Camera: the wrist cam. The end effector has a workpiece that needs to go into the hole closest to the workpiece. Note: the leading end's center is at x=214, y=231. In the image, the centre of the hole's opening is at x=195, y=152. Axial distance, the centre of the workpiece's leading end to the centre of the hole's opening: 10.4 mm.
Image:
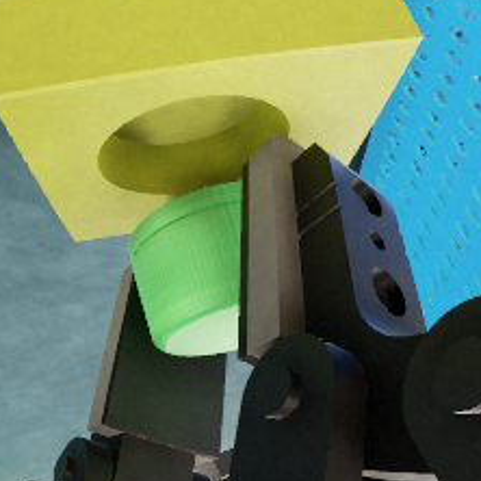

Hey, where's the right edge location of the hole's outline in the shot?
x=289, y=131
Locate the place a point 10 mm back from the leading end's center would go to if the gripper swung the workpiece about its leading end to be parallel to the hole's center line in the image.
x=226, y=285
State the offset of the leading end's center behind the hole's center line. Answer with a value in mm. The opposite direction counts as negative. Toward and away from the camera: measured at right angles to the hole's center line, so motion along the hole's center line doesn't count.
11.1
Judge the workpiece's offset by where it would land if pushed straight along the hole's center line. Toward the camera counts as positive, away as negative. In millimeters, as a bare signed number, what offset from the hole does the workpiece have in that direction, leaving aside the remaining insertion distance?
-11.1
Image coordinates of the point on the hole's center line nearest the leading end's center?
x=208, y=210
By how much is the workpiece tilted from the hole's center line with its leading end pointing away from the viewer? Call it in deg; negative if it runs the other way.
9
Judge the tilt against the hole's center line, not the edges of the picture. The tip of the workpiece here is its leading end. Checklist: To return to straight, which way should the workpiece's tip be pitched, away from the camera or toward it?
The tip should be pitched 9° toward the camera.
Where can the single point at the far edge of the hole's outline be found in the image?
x=203, y=189
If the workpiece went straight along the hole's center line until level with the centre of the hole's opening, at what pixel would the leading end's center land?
x=202, y=179
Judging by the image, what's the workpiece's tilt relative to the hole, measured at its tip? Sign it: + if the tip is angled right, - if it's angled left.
-4°
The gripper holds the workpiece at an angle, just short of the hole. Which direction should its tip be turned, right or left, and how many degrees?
Right, 4 degrees
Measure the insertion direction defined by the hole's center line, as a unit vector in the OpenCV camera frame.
[-0.20, -0.86, 0.47]
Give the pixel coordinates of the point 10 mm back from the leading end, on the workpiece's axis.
x=229, y=282
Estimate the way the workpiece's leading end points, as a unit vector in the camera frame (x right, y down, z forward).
[-0.25, -0.76, 0.59]
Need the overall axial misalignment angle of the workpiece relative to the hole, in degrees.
10°
